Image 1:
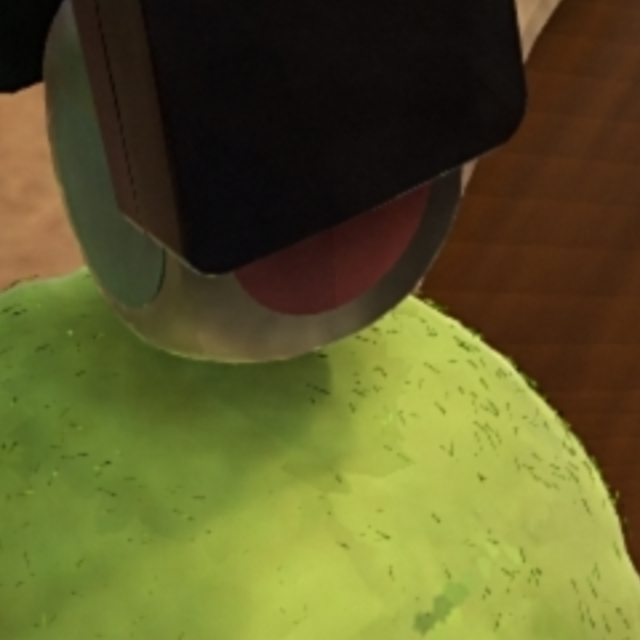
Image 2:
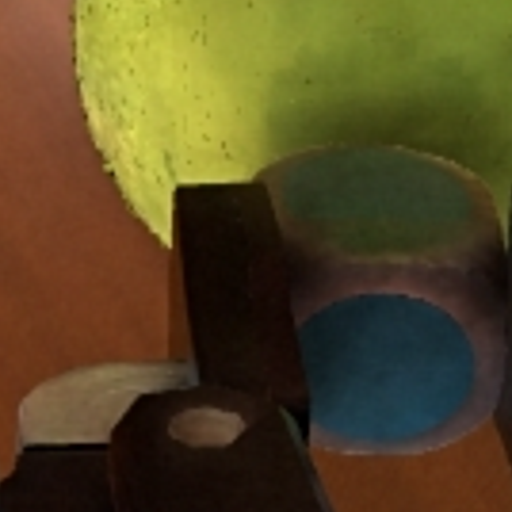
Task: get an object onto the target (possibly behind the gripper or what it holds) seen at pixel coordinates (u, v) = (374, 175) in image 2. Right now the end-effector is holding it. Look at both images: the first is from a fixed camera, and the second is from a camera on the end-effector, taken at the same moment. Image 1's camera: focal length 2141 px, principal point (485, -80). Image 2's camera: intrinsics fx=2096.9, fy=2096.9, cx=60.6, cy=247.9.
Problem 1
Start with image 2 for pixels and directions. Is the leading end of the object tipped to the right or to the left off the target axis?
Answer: Left
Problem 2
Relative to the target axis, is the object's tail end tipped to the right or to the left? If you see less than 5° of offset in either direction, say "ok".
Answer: Right
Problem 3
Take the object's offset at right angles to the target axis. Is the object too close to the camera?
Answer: No.
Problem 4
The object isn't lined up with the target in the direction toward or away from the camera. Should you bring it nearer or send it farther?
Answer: Nearer
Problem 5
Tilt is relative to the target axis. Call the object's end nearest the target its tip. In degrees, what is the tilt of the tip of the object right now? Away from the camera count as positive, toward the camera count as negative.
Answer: +3°
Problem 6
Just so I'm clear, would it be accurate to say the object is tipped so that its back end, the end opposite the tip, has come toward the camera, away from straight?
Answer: Yes
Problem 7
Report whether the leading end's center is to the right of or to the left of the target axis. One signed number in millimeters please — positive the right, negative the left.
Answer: -0.9
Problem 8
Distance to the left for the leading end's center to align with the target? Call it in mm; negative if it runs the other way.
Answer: -0.9
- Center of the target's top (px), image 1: (211, 358)
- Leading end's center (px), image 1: (253, 274)
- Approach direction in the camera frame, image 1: [-0.10, 0.87, 0.49]
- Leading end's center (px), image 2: (357, 232)
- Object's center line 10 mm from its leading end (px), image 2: (372, 292)
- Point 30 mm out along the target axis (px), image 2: (351, 370)
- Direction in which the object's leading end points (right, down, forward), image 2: [0.00, -0.50, 0.87]
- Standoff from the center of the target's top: 6.5 mm
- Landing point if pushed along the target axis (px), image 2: (361, 194)
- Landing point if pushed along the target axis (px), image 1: (249, 357)
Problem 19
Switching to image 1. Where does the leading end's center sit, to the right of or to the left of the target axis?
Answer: Right
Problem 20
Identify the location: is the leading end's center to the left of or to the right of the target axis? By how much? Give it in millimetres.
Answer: 2.3 mm right
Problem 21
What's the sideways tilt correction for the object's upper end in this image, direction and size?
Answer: Right, 7°
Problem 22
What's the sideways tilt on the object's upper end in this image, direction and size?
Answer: Left, 7°
